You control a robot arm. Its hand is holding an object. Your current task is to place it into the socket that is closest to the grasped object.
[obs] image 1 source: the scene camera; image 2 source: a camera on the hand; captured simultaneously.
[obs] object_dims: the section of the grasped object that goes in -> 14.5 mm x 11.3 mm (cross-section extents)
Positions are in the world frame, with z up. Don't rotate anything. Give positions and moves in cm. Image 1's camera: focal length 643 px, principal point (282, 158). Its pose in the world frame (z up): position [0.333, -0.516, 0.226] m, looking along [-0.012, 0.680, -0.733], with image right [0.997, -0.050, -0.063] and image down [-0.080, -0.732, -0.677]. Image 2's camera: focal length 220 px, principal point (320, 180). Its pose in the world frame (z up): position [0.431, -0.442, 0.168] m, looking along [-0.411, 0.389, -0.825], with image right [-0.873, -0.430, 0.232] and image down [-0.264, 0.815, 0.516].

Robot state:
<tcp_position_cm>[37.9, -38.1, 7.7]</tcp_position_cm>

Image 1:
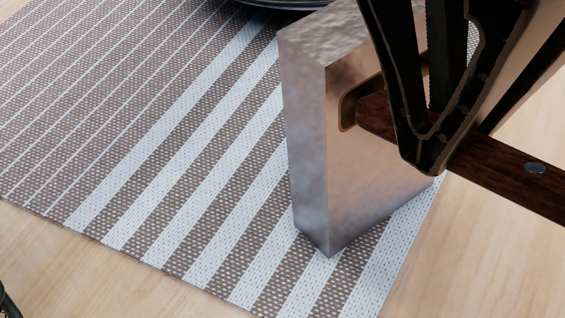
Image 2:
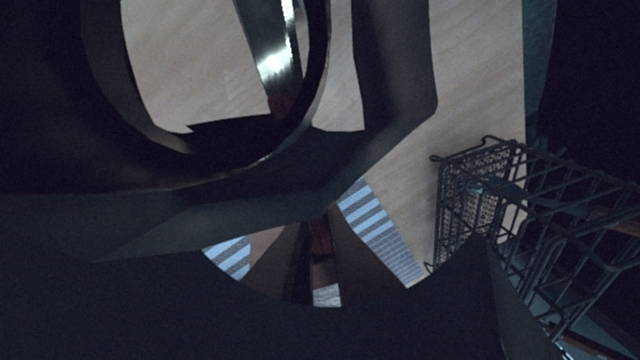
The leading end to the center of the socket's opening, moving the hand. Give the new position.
[37.8, -37.6, 7.5]
